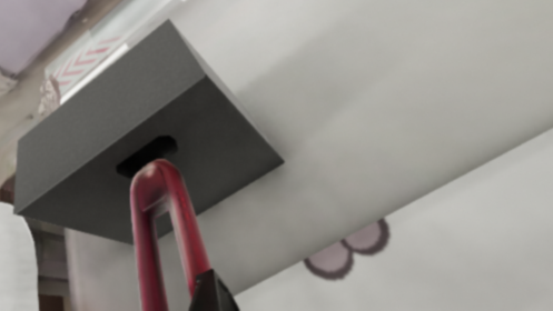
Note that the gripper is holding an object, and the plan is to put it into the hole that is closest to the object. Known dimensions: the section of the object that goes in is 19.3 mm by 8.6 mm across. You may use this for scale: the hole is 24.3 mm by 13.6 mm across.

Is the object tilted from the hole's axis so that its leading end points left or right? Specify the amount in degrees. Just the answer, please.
6° right
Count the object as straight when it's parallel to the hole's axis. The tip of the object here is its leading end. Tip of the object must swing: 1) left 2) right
1
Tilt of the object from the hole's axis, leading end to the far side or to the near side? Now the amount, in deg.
6° to the far side
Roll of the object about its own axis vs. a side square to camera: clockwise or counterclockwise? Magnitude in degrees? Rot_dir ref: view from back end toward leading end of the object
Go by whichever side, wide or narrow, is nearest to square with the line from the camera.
32° counterclockwise
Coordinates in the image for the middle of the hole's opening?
[148, 157]
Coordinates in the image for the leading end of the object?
[152, 166]
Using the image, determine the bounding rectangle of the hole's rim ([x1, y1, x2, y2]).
[116, 135, 180, 178]
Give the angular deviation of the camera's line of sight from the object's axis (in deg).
53
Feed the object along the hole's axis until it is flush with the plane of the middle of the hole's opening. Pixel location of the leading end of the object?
[149, 157]
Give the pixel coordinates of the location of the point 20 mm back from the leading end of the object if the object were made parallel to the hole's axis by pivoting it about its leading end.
[171, 222]
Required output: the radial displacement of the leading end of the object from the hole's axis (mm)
0
